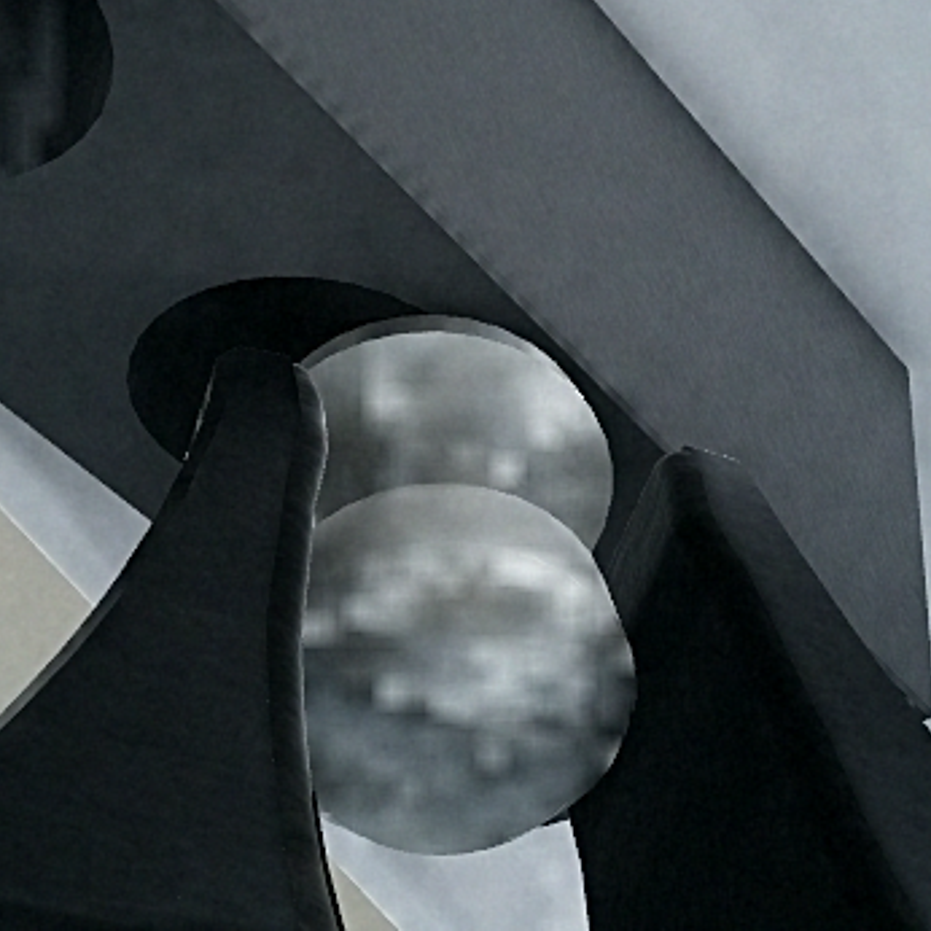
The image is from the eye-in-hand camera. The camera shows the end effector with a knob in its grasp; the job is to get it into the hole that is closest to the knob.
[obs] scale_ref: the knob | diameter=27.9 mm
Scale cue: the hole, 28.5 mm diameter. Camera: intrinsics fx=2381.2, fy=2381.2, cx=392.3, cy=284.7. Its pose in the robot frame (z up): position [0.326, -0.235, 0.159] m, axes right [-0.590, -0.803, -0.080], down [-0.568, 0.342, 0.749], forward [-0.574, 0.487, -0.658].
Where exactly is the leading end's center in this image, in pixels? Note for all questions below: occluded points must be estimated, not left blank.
x=424, y=460
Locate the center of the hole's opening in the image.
x=309, y=398
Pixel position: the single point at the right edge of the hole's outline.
x=492, y=418
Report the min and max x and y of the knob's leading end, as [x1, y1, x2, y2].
[250, 311, 598, 597]
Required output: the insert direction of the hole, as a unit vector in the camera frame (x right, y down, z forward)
[0.08, -0.75, 0.66]
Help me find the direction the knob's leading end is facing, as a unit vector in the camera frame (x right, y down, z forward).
[-0.03, -0.51, 0.86]
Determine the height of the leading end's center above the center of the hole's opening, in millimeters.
5 mm
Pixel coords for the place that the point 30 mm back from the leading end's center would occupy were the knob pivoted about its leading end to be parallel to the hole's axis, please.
x=393, y=811
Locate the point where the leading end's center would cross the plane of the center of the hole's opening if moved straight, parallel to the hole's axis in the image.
x=429, y=408
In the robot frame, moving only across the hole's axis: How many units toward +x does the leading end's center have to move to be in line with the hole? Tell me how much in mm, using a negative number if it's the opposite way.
6
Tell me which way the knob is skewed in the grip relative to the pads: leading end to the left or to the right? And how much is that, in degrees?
0°
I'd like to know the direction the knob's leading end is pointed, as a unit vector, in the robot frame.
[-0.19, 0.27, -0.94]
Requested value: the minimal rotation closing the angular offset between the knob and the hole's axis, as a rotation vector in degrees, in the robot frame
[-16, -11, 0]
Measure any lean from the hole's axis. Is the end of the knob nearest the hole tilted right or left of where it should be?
left
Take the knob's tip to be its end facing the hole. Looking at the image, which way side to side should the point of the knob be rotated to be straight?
Right
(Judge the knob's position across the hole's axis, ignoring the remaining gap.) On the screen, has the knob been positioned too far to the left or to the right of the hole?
It has been positioned too far to the right.
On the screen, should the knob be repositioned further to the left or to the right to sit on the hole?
It should be repositioned further to the left.
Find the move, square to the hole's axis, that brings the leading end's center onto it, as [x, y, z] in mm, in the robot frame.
[5.8, 7.3, 0.0]
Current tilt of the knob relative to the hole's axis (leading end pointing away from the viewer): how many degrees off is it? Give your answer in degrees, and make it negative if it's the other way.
19
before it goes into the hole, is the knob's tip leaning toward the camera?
no
